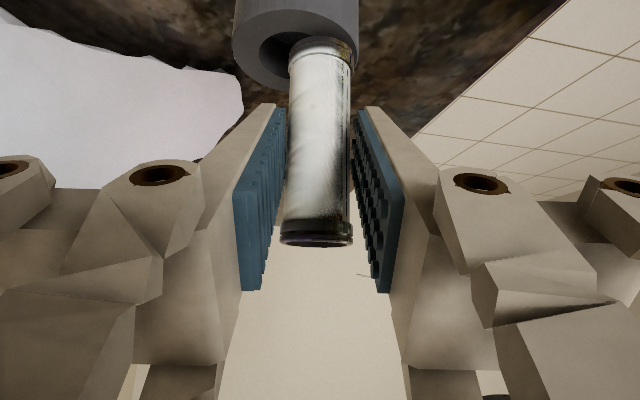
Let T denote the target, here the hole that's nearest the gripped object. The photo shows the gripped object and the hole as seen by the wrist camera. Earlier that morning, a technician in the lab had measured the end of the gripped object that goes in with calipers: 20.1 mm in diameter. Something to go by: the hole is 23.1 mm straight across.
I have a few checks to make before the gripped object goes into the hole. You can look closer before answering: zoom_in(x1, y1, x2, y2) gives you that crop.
zoom_in(170, 0, 490, 320)
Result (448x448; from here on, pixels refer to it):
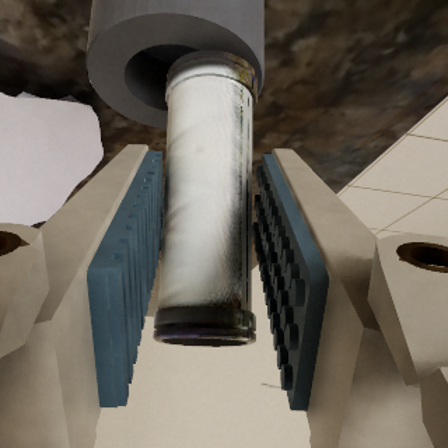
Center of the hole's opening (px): [175, 81]
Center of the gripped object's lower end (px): [211, 79]
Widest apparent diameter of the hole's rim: 103 px
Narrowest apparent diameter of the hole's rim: 67 px
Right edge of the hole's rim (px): [226, 85]
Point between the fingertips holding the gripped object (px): [208, 199]
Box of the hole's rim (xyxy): [123, 44, 226, 112]
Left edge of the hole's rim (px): [123, 78]
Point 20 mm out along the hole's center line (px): [171, 161]
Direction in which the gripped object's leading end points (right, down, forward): [0.02, -0.97, 0.23]
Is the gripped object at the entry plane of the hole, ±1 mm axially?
Yes
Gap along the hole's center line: 0.03 cm
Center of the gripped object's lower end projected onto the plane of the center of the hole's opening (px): [211, 78]
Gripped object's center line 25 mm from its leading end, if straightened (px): [208, 181]
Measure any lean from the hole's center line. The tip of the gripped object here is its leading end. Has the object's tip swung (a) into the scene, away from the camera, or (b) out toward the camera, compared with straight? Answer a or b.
b
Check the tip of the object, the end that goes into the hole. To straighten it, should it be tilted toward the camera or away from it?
Away from it
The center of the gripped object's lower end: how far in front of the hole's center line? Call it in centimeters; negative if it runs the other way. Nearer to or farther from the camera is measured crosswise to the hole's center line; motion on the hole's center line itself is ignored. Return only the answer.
+0.19
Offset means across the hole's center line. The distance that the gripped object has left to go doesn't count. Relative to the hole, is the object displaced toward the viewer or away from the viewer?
Toward the viewer
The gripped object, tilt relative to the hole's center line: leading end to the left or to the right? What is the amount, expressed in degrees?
1 degree left
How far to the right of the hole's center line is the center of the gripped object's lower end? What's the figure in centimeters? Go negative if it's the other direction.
+0.81
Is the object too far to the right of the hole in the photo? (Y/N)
Y
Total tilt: 2 degrees
